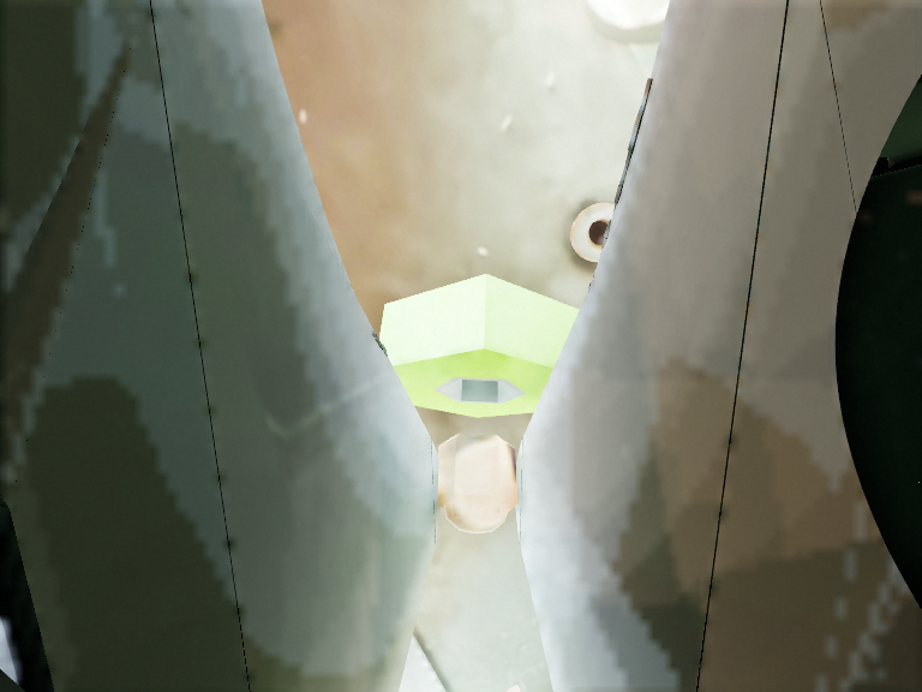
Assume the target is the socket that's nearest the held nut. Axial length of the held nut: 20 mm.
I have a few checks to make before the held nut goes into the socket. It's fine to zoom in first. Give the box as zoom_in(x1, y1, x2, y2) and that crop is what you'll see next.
zoom_in(410, 350, 620, 560)
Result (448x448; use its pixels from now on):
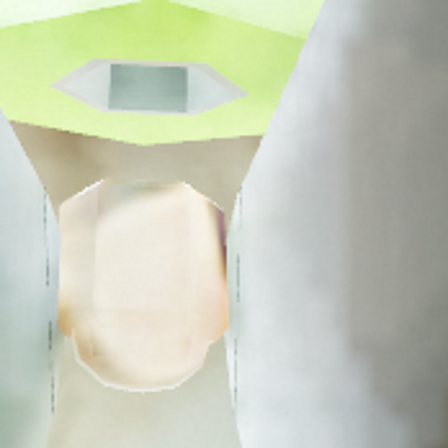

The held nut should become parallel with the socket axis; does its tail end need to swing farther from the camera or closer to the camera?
Farther

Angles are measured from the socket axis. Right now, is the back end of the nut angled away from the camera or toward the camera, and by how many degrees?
Toward the camera, 8 degrees

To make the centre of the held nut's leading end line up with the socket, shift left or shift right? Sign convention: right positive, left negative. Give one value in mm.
0

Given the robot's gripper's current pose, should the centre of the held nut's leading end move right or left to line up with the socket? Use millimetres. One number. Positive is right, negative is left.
0

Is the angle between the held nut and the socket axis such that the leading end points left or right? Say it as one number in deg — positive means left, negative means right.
1

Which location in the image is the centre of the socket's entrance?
[148, 90]

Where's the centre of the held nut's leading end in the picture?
[142, 199]

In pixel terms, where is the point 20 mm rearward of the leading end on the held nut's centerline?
[138, 386]

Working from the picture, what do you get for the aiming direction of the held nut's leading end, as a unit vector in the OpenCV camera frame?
[0.04, -0.85, 0.53]

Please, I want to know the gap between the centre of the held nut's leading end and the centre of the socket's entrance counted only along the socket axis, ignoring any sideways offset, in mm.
14 mm

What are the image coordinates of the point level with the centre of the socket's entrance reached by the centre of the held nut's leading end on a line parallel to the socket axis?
[146, 89]
